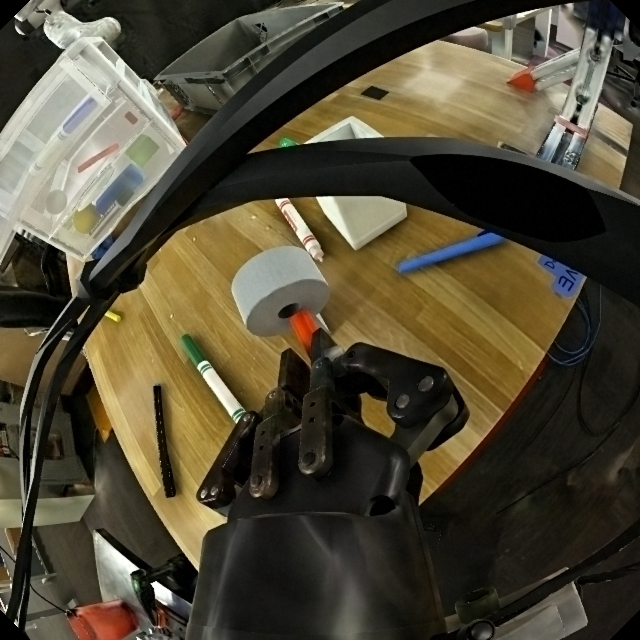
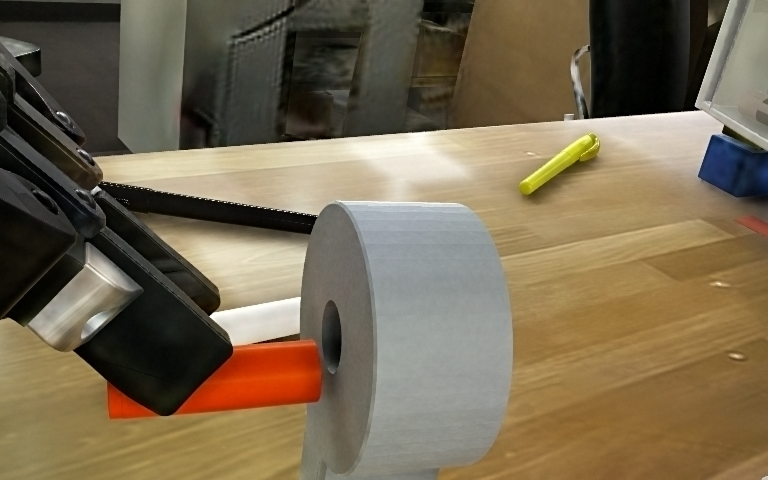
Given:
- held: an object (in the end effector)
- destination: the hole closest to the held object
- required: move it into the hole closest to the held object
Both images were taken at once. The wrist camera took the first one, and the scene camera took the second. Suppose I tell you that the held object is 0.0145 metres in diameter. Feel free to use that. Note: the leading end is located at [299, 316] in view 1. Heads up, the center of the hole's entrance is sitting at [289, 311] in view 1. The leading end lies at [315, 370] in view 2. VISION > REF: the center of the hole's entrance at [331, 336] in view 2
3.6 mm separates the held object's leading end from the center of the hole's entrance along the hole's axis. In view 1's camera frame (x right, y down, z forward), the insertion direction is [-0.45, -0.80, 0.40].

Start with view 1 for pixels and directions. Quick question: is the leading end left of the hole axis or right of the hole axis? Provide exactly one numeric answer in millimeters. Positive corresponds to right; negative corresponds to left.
4.4
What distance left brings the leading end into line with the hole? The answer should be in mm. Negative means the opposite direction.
4.4
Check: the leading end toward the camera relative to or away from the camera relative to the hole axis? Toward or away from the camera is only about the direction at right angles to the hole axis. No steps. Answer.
Away
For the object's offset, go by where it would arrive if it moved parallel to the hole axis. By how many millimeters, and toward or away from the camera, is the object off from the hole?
6.6 mm away from the camera.
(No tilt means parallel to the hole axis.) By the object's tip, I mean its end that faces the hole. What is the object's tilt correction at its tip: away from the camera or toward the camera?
The tip needs 4° away from the camera.
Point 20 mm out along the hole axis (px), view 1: [301, 335]
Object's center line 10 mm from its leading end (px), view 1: [305, 328]
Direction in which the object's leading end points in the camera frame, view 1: [-0.45, -0.83, 0.34]
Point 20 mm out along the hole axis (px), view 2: [246, 339]
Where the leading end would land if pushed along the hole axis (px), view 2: [330, 369]
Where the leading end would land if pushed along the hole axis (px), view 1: [297, 312]
